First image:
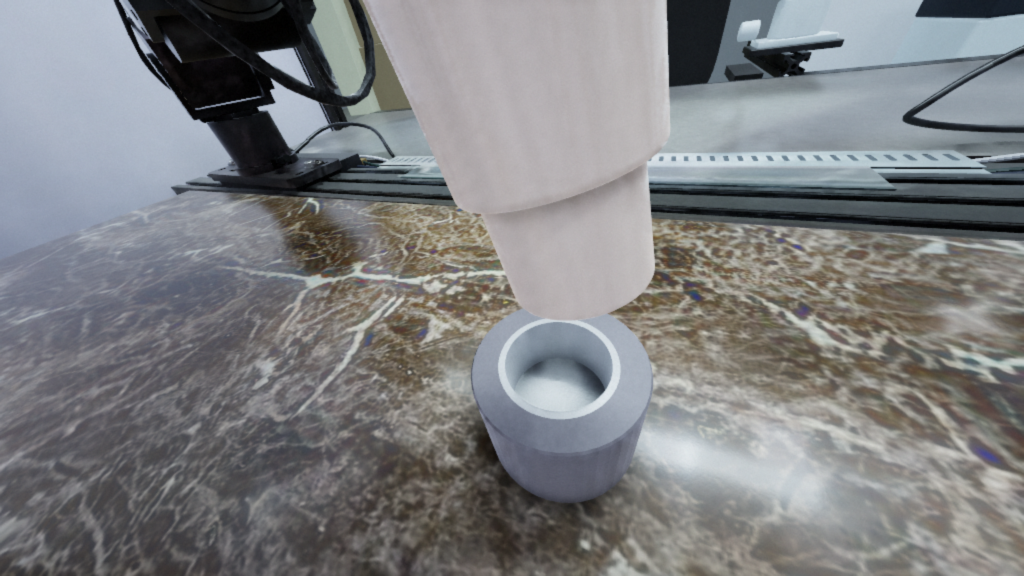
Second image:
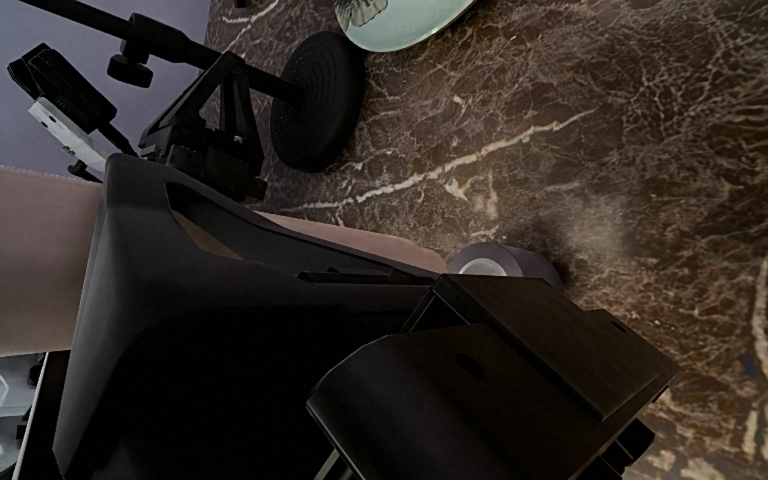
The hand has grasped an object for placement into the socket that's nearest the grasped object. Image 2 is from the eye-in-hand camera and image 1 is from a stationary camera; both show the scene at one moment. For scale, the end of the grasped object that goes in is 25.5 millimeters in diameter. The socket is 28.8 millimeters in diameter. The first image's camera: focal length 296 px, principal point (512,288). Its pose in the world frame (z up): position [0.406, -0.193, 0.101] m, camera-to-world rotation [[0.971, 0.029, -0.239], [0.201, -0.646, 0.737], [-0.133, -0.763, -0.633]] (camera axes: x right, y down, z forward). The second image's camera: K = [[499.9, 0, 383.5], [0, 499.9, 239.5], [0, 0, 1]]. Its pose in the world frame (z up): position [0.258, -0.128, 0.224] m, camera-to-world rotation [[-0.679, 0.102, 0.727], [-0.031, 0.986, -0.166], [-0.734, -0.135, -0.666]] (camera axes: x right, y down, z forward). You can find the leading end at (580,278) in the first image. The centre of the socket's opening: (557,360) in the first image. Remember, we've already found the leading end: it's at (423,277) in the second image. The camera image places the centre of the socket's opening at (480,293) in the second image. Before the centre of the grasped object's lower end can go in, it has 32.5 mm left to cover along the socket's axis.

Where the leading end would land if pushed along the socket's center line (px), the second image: (470,283)
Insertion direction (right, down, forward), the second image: [0.73, 0.14, 0.67]
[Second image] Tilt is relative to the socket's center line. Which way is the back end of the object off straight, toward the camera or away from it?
Toward the camera, by 13°.
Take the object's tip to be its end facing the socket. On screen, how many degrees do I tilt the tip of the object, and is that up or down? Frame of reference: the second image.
3°, down
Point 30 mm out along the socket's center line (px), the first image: (551,273)
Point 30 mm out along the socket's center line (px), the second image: (437,288)
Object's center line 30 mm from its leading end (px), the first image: (535,96)
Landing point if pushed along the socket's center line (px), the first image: (578,377)
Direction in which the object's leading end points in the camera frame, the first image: [0.32, 0.80, 0.51]
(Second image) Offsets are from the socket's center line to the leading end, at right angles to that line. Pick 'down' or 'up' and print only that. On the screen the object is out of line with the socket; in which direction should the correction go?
down
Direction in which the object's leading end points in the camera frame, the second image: [0.57, 0.08, 0.81]
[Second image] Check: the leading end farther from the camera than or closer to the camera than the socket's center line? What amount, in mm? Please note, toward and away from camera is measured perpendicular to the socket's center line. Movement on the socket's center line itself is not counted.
Farther, 6.4 mm
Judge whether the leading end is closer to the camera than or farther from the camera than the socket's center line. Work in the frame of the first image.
Closer
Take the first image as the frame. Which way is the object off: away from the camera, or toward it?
toward
